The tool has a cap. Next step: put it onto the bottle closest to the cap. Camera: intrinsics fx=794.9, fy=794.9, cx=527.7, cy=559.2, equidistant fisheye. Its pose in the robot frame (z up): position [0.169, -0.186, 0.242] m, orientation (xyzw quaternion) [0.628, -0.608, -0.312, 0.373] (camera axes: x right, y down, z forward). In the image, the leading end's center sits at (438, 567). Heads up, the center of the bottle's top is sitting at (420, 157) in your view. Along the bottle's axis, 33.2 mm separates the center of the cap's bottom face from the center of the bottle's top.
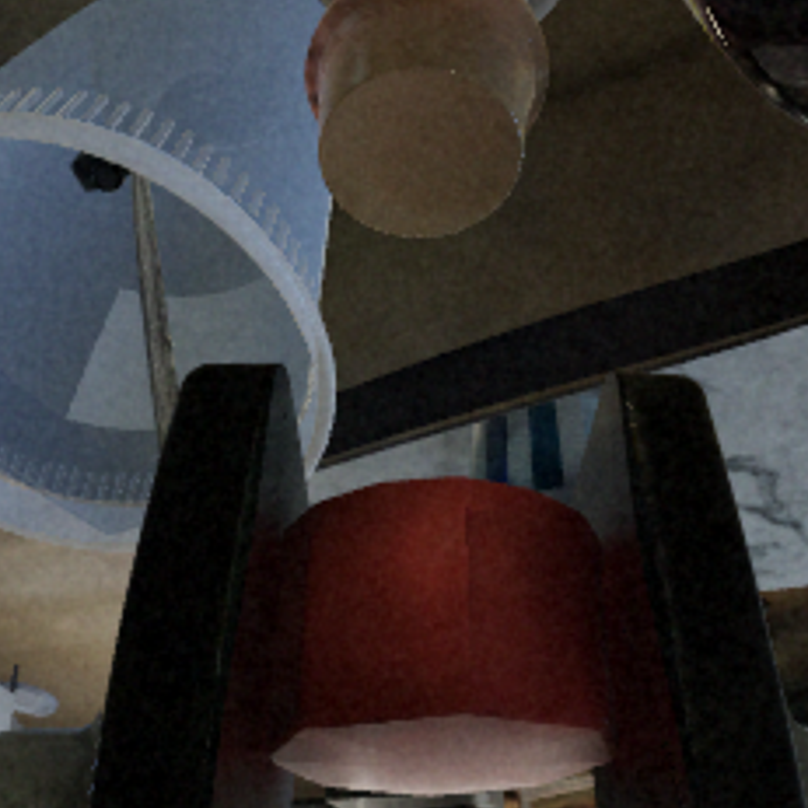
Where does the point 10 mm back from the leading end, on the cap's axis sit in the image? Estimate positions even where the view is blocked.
(440, 697)

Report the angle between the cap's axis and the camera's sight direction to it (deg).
63

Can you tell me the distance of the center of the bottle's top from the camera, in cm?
7.3 cm

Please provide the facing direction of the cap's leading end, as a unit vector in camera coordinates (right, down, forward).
[-0.06, -0.89, 0.45]

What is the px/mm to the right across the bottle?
11.4

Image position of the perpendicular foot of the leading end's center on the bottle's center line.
(401, 437)

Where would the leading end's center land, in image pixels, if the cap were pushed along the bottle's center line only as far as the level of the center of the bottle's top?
(441, 284)

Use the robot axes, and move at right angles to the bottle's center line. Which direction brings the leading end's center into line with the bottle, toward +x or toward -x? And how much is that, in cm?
1.5 cm +x

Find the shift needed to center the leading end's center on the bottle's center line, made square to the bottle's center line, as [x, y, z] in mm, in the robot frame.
[14.7, 1.8, 0.0]

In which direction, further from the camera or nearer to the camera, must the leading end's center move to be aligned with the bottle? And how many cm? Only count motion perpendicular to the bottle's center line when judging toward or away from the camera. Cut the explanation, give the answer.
1.5 cm nearer

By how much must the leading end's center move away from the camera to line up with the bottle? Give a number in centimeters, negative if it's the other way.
-1.5

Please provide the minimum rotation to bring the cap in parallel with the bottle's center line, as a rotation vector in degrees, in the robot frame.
[0, 5, 0]

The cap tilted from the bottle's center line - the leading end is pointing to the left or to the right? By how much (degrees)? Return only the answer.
0°

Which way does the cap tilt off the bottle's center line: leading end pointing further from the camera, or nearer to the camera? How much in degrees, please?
5° nearer

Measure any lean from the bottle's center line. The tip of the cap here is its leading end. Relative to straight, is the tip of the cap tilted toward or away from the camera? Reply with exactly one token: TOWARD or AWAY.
TOWARD
